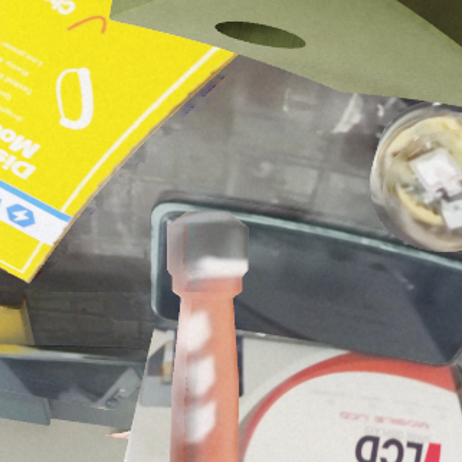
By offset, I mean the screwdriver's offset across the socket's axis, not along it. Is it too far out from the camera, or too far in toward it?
Too far out from the camera, 3.5 mm.
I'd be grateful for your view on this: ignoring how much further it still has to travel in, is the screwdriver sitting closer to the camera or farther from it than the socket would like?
farther
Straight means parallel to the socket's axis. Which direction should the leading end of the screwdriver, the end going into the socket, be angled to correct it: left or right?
right
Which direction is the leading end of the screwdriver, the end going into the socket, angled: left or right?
left
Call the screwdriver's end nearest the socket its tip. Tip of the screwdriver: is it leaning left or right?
Left.
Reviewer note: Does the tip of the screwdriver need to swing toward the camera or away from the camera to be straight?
The tip needs to swing 10.9° toward the camera.
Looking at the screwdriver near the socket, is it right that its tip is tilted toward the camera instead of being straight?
No
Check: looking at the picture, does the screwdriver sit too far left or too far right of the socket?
Too far left
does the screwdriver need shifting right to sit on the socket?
yes
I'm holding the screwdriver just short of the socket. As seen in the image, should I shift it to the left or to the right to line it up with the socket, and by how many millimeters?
To the right, 3.3 mm
